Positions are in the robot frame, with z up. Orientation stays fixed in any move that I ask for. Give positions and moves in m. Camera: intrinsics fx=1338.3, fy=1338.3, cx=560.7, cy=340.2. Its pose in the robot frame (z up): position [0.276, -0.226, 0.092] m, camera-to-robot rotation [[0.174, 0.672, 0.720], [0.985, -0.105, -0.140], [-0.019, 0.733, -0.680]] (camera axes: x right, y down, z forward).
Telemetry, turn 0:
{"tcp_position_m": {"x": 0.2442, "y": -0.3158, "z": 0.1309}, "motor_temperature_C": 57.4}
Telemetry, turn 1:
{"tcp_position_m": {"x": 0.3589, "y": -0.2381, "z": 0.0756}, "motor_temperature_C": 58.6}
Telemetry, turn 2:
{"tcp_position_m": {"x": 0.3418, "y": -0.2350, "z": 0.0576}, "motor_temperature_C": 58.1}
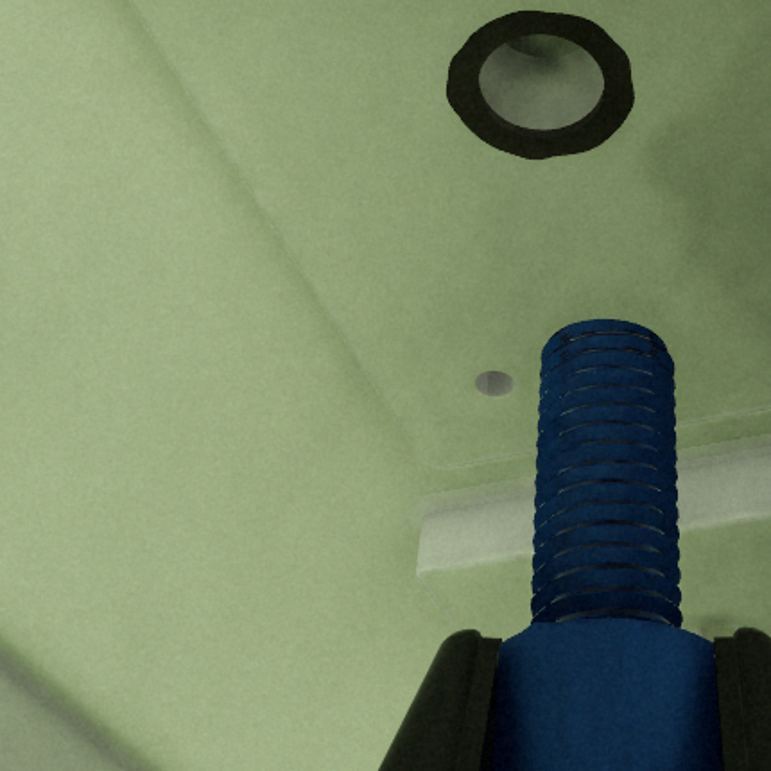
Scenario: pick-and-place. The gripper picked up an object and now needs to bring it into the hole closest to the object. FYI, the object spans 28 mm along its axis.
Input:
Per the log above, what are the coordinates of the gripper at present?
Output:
{"x": 0.3418, "y": -0.2350, "z": 0.0576}
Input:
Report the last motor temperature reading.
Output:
58.1 C
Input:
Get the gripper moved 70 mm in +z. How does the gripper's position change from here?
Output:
{"x": 0.0000, "y": 0.0000, "z": 0.0700}
